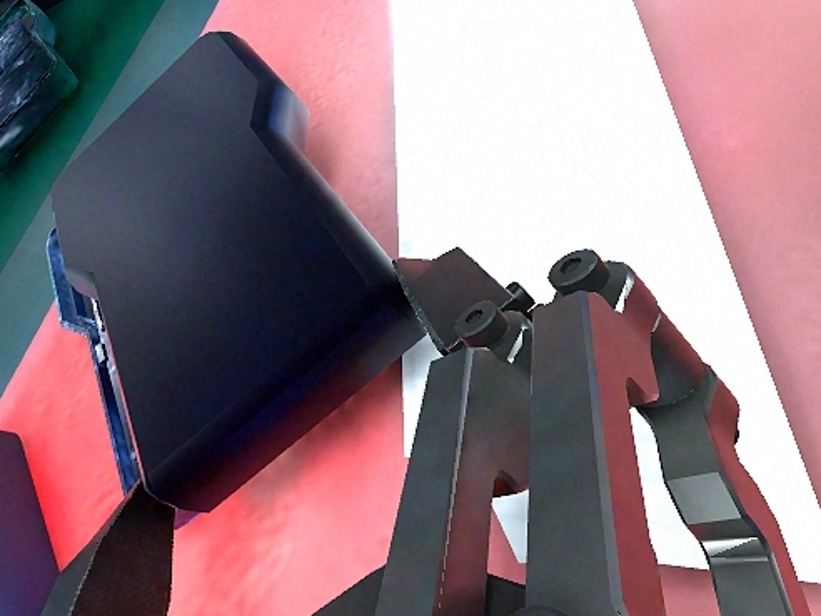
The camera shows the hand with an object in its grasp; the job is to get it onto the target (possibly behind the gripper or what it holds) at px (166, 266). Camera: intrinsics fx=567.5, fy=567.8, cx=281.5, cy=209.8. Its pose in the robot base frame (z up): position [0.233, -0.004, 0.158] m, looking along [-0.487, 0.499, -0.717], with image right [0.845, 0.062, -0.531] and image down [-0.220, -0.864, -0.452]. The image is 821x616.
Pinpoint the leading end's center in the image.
[221, 242]
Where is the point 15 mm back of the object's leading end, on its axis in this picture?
[191, 222]
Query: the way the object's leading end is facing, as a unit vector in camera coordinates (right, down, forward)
[0.54, 0.46, 0.70]
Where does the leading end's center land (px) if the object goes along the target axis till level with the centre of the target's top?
[224, 244]
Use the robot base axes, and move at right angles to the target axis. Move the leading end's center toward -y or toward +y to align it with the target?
-y
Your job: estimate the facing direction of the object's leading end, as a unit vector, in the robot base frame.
[0.02, -0.02, -1.00]
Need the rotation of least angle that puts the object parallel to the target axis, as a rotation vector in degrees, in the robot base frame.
[1, 1, 0]
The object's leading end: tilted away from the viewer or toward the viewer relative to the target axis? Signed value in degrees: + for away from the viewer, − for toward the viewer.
-1.4
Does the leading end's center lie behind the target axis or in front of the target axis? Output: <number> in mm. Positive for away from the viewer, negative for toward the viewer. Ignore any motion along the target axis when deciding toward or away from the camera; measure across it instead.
-19.4
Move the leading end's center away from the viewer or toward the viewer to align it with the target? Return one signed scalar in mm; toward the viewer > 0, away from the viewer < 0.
-19.4
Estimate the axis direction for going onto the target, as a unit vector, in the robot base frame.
[0.00, 0.00, -1.00]
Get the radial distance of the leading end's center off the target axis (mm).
25.6
